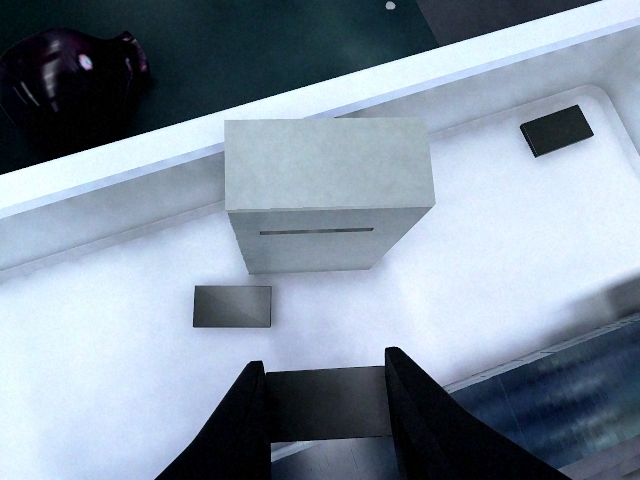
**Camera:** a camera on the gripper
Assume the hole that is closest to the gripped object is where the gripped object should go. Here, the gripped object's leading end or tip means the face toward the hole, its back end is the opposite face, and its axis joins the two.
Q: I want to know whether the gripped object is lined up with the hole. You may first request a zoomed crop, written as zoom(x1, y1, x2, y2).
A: zoom(130, 150, 460, 480)
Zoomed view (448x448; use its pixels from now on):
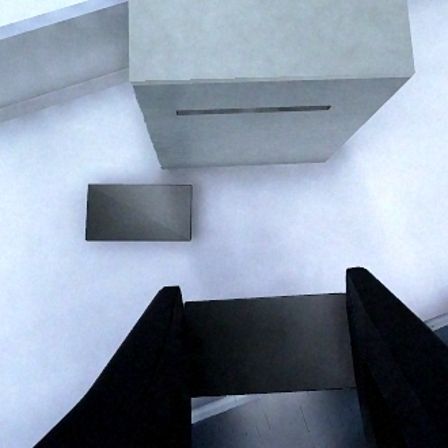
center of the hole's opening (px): (254, 110)
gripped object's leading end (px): (266, 296)
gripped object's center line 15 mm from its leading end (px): (272, 391)
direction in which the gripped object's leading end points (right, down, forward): [-0.06, -0.97, 0.24]
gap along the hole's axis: 34 mm
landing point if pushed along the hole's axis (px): (255, 102)
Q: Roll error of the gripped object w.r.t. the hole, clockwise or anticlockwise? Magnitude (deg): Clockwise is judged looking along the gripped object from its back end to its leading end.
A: anticlockwise, 5°
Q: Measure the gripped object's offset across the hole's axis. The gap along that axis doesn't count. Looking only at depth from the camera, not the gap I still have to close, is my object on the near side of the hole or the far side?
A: It's on the near side.
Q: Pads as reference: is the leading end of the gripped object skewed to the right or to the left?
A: right
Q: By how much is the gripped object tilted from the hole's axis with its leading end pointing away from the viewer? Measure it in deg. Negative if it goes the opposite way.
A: 1
